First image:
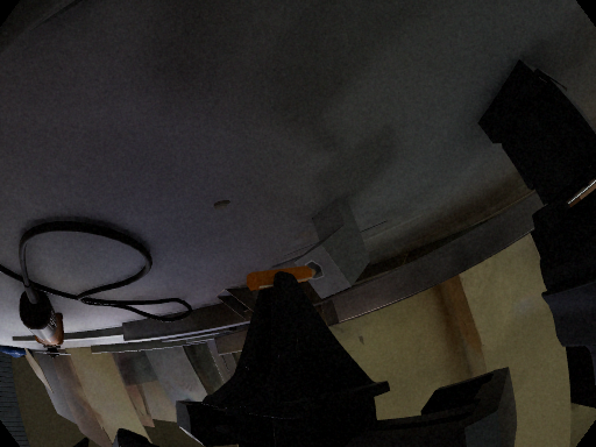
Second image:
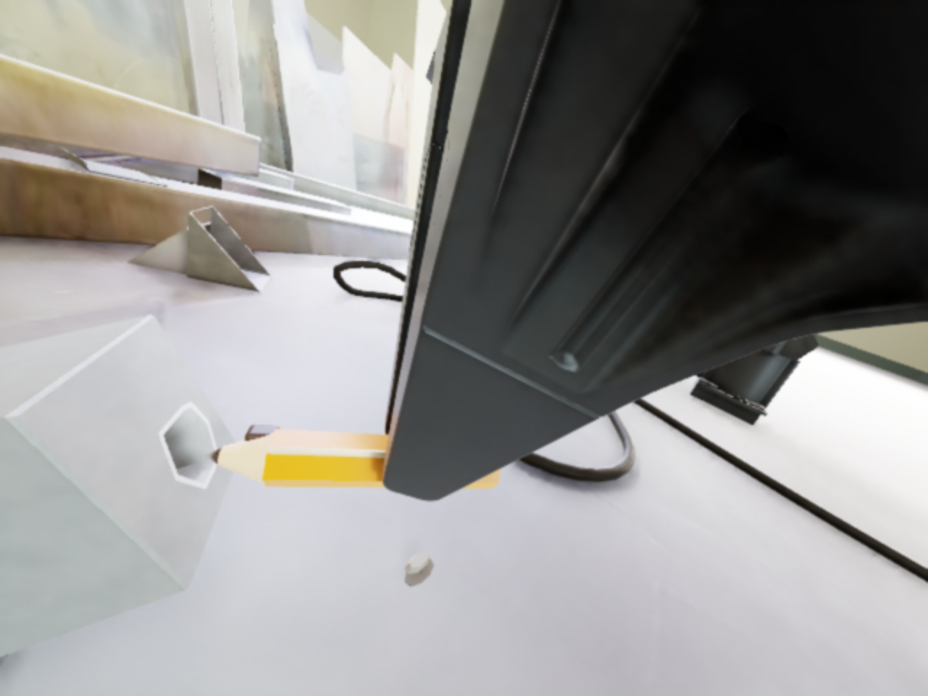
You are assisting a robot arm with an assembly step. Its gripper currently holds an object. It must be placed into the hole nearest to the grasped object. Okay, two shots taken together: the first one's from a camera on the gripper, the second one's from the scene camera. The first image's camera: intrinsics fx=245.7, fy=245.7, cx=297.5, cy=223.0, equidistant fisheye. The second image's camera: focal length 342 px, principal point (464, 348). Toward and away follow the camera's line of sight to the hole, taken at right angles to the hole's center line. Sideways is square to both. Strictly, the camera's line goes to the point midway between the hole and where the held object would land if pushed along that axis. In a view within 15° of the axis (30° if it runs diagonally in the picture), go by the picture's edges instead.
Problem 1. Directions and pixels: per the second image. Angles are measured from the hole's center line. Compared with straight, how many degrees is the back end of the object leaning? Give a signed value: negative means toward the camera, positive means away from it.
+9°

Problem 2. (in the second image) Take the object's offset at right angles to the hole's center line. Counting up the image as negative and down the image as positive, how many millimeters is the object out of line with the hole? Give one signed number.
+2.3 mm

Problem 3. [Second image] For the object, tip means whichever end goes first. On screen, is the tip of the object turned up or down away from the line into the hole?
up

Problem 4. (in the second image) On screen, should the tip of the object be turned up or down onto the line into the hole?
down

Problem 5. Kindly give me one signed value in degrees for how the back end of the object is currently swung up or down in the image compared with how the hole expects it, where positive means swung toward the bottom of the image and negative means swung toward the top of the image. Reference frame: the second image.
+22°

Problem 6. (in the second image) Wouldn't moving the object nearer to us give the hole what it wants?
No
